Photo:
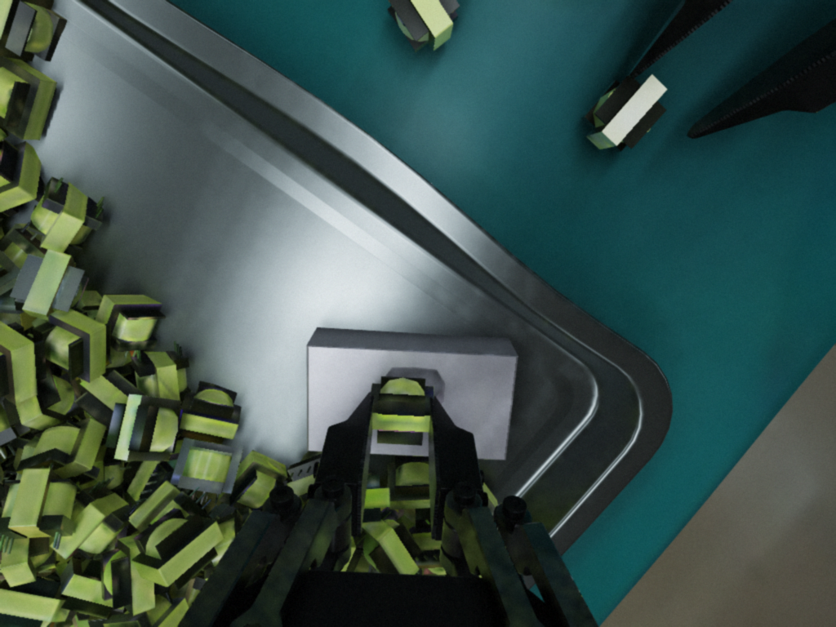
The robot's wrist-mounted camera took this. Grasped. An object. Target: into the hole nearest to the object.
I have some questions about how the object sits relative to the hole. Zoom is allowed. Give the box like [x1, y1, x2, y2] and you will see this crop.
[330, 300, 490, 460]
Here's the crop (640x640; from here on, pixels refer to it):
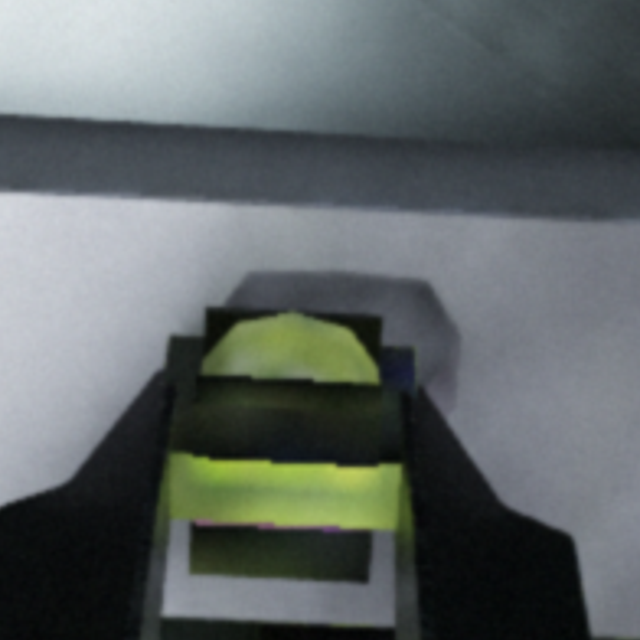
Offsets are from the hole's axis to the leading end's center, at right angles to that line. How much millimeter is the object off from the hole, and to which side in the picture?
4.2 mm to the left
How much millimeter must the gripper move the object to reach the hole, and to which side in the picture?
4.2 mm to the right
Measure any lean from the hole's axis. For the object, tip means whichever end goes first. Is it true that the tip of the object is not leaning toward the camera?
No
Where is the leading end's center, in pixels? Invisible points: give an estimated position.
(290, 372)
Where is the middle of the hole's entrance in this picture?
(332, 365)
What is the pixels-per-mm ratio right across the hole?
10.0
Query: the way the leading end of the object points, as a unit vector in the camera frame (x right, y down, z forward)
[0.01, -0.45, 0.89]
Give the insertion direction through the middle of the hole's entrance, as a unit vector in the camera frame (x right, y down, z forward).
[-0.01, -0.28, 0.96]
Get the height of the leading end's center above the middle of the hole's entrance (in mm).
2.8 mm
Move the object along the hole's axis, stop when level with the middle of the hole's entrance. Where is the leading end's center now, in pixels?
(291, 360)
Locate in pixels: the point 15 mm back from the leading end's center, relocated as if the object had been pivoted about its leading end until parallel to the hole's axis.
(287, 442)
